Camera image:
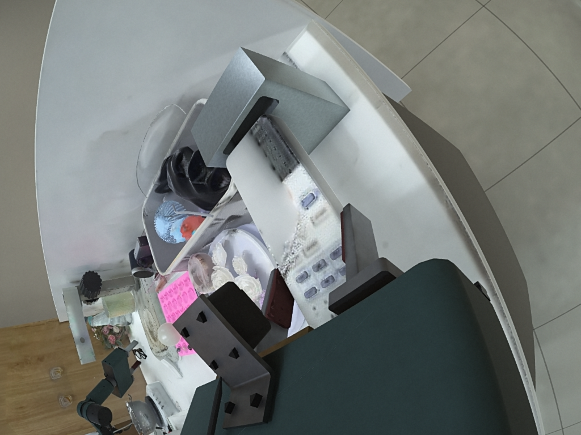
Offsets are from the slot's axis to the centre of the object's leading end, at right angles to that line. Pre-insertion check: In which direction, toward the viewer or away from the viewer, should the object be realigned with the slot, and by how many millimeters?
Toward the viewer, 8.9 mm

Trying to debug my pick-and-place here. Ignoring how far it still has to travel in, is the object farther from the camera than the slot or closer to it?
Farther

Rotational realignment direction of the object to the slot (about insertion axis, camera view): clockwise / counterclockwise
counterclockwise

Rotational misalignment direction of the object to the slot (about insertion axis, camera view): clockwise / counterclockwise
clockwise

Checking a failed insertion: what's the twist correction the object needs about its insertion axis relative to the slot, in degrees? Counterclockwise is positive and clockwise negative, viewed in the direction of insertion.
5°

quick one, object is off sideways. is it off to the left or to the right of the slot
to the left

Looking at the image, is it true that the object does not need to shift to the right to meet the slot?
No

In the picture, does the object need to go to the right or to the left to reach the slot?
It needs to go to the right.
